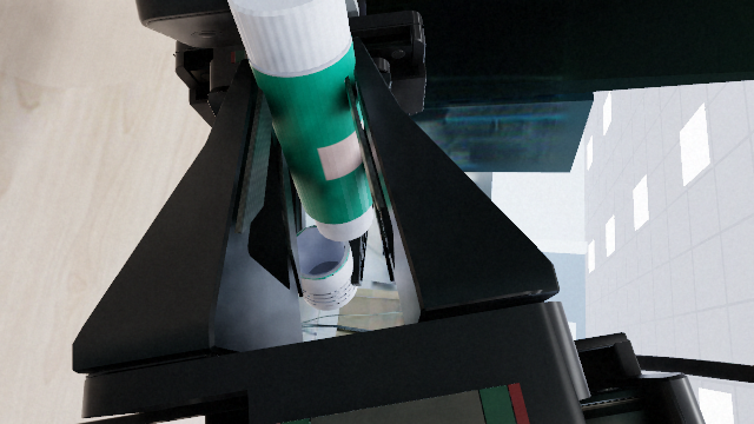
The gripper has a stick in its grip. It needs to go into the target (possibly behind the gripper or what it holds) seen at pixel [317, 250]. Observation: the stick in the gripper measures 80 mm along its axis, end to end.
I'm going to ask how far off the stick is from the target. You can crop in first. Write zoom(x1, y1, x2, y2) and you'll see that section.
zoom(160, 20, 490, 350)
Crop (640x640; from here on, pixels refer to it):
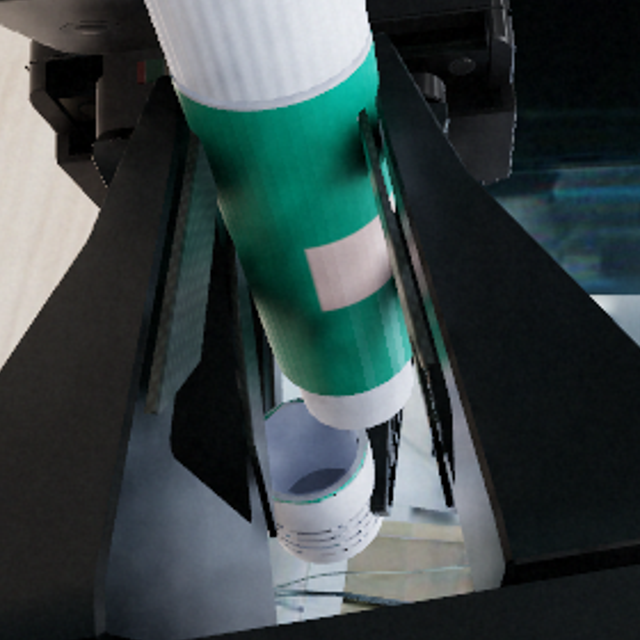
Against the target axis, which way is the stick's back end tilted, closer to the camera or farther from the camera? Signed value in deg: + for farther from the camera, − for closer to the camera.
2
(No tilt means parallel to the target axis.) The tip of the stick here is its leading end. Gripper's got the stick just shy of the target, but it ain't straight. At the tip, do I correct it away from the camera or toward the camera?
Away
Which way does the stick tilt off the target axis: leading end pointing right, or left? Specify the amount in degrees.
right, 1°
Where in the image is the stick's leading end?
(357, 383)
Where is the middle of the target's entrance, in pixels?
(304, 447)
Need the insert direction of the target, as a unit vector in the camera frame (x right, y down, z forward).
[0.08, 0.58, 0.81]
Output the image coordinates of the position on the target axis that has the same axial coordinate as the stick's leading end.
(284, 389)
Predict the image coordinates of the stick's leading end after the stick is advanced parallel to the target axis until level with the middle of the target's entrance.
(371, 441)
